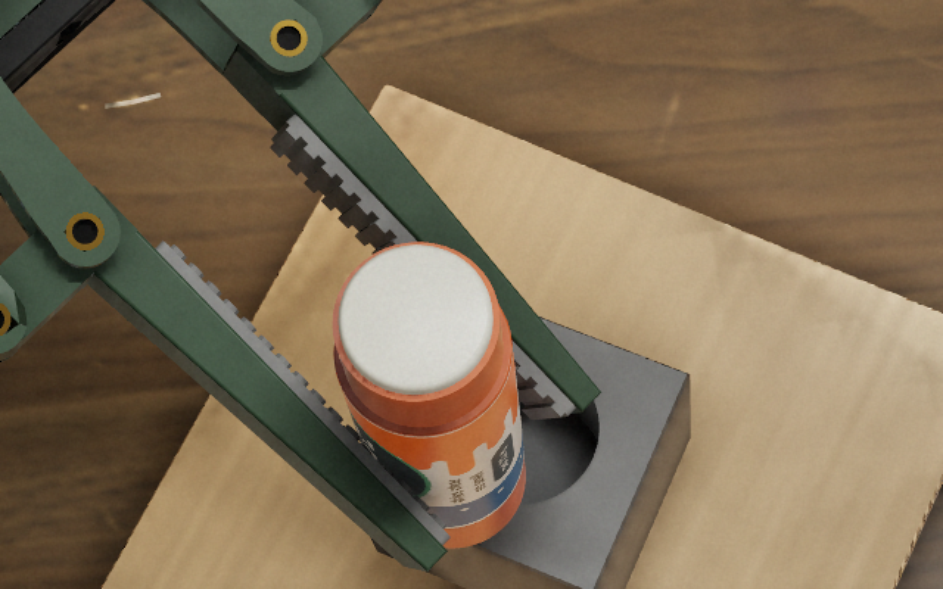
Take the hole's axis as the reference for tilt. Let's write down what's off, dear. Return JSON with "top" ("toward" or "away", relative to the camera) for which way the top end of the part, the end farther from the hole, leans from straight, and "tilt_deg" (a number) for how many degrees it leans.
{"top": "toward", "tilt_deg": 4}
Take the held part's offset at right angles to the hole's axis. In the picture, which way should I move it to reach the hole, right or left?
right
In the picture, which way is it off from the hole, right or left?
left
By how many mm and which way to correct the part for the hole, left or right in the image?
14.6 mm right
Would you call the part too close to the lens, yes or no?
Yes
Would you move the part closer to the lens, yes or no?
No
